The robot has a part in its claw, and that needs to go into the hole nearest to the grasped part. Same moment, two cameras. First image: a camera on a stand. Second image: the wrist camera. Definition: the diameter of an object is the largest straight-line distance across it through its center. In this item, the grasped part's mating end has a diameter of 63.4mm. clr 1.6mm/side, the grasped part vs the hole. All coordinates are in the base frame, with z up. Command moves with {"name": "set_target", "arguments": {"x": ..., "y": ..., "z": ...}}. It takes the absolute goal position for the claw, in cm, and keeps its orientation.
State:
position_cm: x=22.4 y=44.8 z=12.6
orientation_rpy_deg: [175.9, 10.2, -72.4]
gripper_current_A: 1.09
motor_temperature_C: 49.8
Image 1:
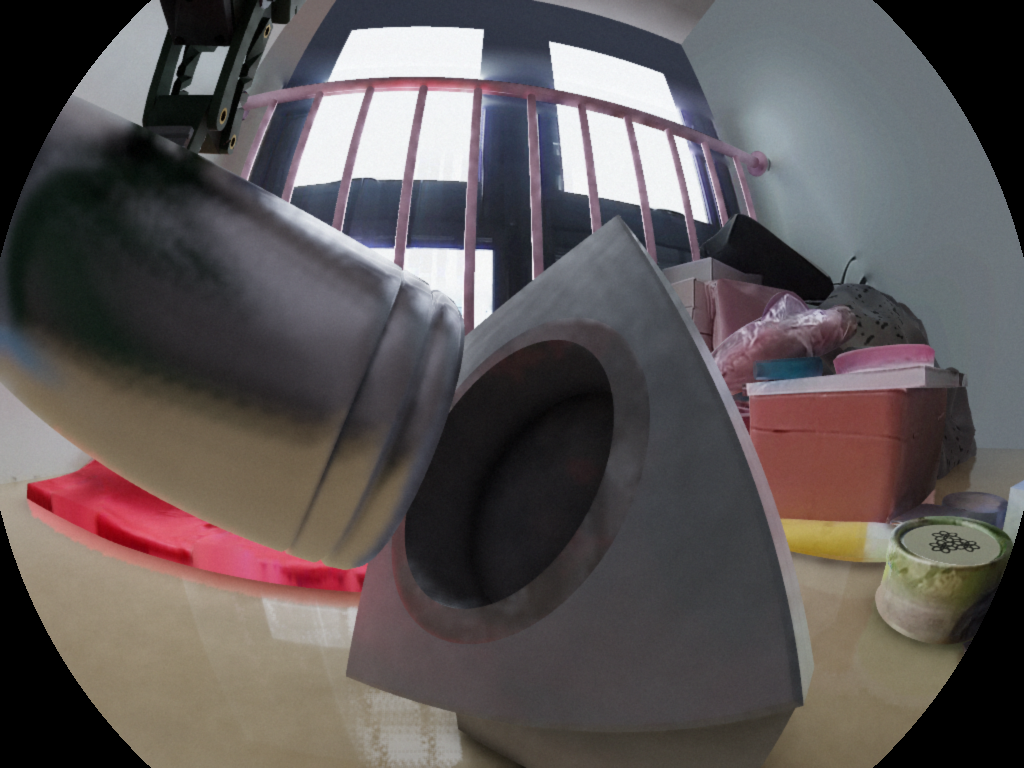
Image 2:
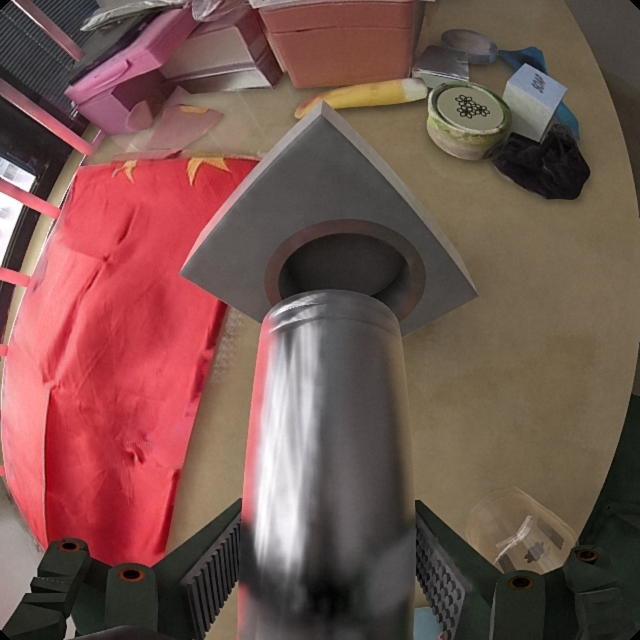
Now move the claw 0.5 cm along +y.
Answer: {"name": "set_target", "arguments": {"x": 22.4, "y": 45.3, "z": 12.6}}
